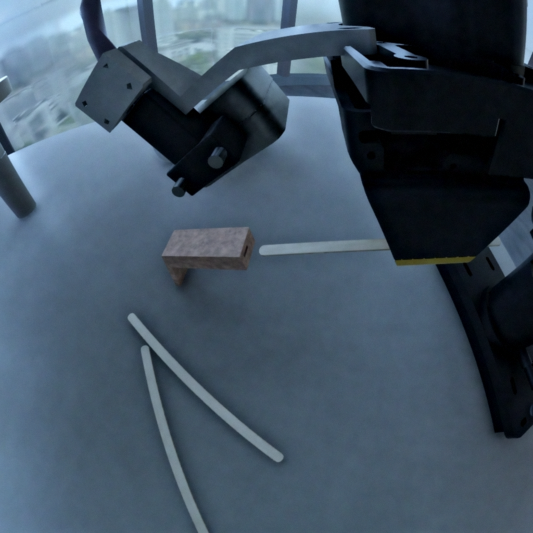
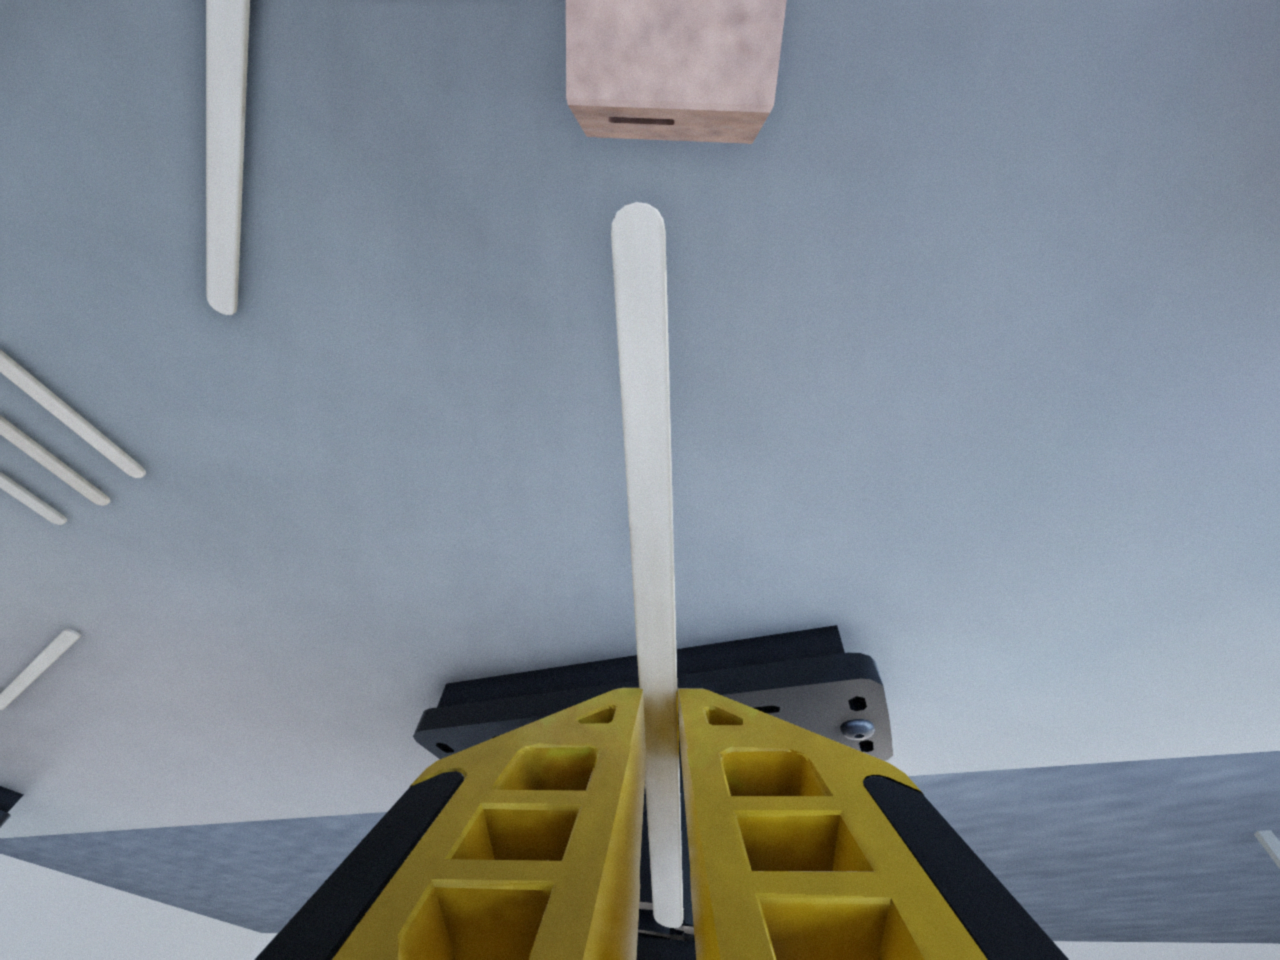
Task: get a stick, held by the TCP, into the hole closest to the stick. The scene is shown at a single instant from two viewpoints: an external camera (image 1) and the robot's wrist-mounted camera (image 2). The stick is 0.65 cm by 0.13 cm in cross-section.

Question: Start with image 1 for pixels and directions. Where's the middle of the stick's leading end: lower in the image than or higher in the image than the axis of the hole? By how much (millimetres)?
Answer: 0 mm
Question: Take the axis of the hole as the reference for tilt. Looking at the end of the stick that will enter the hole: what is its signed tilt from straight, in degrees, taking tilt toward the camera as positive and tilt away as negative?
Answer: 3.8°
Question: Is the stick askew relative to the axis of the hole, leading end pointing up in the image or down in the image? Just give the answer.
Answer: down
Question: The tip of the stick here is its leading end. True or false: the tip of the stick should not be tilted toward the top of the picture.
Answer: False
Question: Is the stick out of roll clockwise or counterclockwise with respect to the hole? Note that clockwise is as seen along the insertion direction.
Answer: counterclockwise
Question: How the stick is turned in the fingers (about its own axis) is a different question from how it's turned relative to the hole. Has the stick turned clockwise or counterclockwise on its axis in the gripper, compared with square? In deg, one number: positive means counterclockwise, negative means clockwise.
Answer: 10.1
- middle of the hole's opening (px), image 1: (245, 251)
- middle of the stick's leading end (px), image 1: (259, 251)
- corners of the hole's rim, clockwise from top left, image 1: (246, 244), (248, 247), (244, 257), (243, 255)
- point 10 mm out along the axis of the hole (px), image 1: (262, 251)
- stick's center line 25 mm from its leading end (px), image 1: (305, 248)
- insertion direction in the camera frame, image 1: [-0.95, -0.03, 0.32]
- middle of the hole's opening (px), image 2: (641, 121)
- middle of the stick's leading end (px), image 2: (636, 202)
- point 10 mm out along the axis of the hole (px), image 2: (637, 221)
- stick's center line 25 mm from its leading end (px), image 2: (645, 411)
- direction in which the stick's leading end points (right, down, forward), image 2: [-0.05, -0.93, -0.37]
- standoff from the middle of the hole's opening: 8 mm
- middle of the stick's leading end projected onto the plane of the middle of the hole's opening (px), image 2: (640, 119)
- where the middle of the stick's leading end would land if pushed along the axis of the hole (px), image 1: (245, 250)
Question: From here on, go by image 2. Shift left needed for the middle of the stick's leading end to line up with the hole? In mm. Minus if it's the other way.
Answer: 0
